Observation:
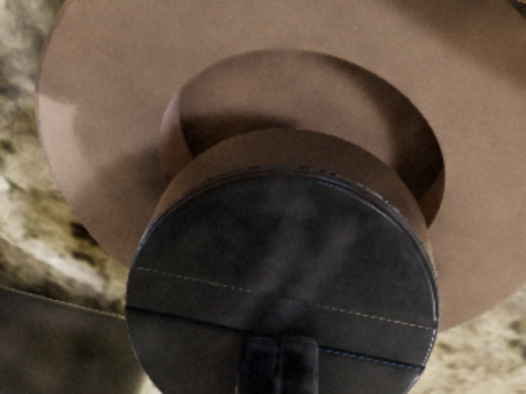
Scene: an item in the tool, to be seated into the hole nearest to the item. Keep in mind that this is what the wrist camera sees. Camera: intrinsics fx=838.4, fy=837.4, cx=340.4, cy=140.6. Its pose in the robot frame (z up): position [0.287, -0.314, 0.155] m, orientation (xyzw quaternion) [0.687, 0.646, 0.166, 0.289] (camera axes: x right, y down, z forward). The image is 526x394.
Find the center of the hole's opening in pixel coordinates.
(299, 172)

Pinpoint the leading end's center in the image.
(289, 258)

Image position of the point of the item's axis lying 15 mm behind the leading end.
(284, 299)

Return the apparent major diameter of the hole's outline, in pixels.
291

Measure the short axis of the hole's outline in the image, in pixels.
217

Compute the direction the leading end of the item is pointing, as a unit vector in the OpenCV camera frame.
[0.01, -0.37, 0.93]

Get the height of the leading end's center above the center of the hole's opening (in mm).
8.7

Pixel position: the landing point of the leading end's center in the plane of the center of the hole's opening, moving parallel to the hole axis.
(297, 227)

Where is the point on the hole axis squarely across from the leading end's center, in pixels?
(291, 202)

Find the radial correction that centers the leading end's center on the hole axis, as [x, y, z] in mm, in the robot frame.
[-14.6, 2.6, 0.0]

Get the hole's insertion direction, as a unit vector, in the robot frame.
[0.00, 0.00, -1.00]

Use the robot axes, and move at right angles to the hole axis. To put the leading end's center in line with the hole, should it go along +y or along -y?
+y

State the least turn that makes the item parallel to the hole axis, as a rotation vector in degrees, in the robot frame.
[10, 16, 0]

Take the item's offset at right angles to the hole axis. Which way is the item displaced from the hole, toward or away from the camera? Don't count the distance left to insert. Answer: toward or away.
away

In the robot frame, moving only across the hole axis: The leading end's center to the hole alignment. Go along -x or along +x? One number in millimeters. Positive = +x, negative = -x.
-14.6

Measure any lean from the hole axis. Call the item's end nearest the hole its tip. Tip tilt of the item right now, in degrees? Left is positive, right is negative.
+4°

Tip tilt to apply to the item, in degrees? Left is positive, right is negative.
-4°

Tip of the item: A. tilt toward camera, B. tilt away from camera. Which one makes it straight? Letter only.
A

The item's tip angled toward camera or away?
away
